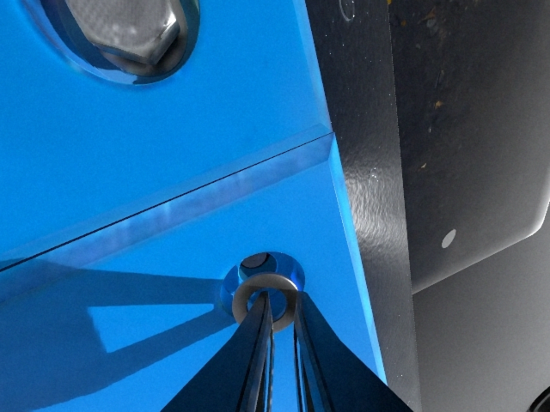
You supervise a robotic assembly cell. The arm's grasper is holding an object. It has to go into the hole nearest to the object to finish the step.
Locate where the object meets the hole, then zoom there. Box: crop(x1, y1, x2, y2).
crop(190, 170, 350, 330)
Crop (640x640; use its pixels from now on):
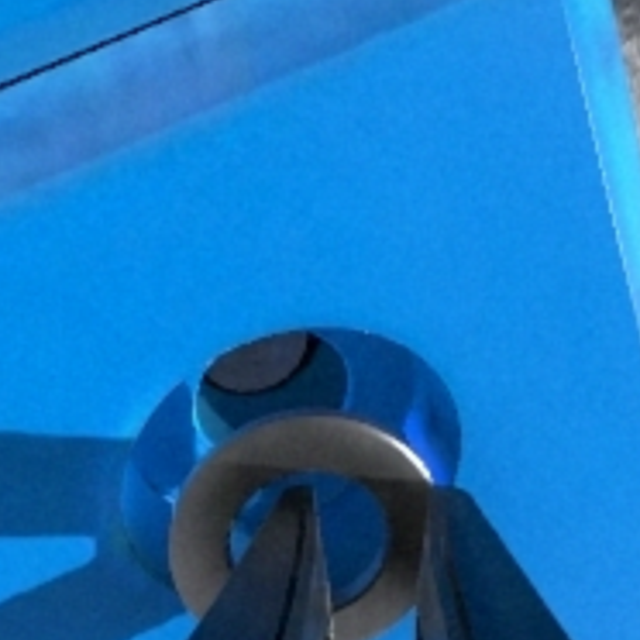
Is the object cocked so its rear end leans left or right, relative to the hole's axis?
left
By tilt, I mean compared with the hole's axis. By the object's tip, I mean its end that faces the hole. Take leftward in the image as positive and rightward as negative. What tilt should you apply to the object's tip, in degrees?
6°
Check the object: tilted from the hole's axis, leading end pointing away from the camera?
yes
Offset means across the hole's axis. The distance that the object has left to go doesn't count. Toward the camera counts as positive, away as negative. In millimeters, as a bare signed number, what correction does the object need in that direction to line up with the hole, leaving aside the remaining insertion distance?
2.0
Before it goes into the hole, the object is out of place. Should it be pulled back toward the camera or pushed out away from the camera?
Pulled back
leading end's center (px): x=307, y=529
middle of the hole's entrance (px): x=299, y=478
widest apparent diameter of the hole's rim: 348 px
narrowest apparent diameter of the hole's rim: 263 px
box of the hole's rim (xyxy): [122, 329, 459, 610]
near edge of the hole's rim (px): x=257, y=339
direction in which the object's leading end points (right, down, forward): [-0.11, -0.20, 0.97]
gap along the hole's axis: 0.0056 m
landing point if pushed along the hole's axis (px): x=296, y=493
